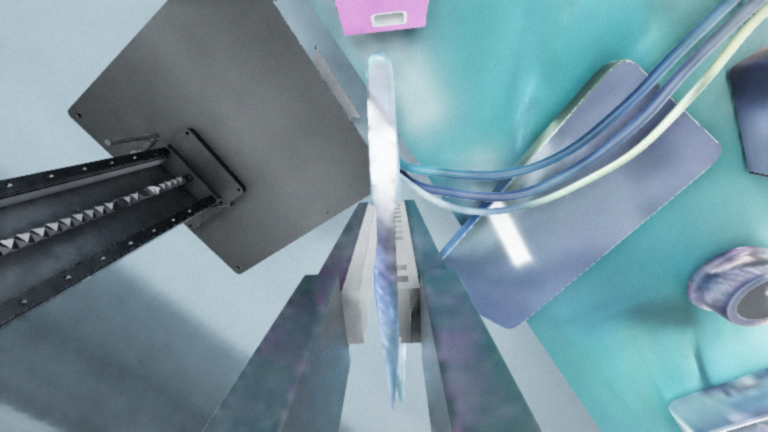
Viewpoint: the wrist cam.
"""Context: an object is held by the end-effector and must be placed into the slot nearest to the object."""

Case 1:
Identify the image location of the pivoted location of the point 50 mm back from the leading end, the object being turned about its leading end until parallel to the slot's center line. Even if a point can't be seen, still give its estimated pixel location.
[387, 188]
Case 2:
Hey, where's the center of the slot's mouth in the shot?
[389, 19]
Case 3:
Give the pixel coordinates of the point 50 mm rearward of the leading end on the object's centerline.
[386, 188]
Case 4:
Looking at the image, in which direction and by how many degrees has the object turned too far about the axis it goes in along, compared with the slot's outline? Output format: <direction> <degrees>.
counterclockwise 9
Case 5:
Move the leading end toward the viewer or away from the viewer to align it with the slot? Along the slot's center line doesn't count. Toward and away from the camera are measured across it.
away
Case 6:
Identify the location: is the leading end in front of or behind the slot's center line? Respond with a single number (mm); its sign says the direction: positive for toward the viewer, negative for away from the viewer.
3.1
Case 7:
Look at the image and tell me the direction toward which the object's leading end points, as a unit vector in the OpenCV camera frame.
[-0.06, -1.00, 0.00]
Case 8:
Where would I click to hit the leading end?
[378, 53]
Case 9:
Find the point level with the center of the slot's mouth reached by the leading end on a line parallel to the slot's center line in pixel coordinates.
[375, 14]
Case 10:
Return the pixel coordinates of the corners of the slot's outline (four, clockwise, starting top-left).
[373, 15], [404, 11], [403, 22], [375, 25]
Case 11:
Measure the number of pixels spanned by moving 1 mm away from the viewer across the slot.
2.0
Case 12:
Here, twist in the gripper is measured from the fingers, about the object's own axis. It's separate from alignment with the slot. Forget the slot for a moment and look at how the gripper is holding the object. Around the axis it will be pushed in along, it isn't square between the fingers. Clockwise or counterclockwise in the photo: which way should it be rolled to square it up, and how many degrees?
clockwise, 10 degrees
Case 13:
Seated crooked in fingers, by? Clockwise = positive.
-10°
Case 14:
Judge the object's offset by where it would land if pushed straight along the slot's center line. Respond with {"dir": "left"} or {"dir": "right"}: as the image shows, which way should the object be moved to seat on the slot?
{"dir": "right"}
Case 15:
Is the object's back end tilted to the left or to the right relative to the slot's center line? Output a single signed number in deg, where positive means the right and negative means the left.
-1
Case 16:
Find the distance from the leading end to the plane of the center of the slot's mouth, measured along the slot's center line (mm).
14.7 mm
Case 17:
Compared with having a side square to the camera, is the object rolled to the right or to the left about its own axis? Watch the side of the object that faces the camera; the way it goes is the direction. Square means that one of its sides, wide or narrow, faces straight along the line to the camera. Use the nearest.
left
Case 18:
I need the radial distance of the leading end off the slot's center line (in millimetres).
5.9 mm
